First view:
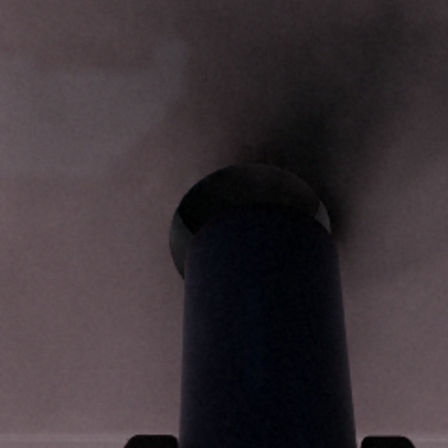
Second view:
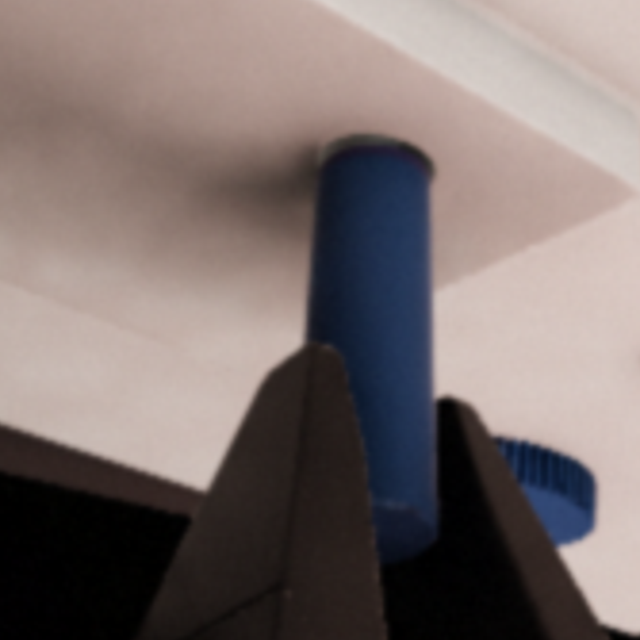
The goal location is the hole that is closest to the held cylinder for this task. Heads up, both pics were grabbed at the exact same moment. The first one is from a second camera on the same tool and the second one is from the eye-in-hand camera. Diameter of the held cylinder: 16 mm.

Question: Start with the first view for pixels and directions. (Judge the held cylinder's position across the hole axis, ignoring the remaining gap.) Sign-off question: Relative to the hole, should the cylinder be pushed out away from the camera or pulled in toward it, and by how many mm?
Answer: In toward the camera, 1.6 mm
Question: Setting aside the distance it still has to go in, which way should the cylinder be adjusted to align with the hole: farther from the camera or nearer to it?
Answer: Nearer
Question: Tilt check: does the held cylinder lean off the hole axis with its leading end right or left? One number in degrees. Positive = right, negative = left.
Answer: 1
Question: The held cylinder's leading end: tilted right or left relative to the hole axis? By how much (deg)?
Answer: 1 degree right
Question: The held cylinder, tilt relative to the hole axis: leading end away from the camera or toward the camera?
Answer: Toward
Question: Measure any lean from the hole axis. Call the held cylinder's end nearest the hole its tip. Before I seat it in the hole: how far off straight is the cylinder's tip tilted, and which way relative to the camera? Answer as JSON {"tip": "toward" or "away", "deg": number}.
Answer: {"tip": "toward", "deg": 10}
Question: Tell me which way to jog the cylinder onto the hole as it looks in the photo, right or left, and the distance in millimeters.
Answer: Left, 1.0 millimeters
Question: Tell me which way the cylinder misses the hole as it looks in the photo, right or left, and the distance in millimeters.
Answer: Right, 1.0 millimeters
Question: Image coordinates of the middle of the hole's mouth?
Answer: (250, 238)
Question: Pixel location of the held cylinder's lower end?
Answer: (262, 264)
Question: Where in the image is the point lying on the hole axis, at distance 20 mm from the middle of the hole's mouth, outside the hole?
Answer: (255, 325)
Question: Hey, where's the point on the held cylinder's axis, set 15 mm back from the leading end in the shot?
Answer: (264, 352)
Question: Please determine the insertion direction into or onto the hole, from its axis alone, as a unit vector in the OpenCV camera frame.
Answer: [-0.05, -0.34, 0.94]
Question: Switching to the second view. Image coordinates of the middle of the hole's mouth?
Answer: (376, 168)
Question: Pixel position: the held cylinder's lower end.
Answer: (373, 179)
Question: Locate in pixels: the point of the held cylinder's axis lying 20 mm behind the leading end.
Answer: (370, 303)
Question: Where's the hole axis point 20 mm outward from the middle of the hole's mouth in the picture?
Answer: (356, 297)
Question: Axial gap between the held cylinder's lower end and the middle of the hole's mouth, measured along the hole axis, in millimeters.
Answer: 3.0 mm
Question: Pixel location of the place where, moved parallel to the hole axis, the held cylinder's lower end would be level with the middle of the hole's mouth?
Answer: (376, 161)
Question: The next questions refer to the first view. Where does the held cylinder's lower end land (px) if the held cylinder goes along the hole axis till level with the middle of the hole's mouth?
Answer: (261, 252)
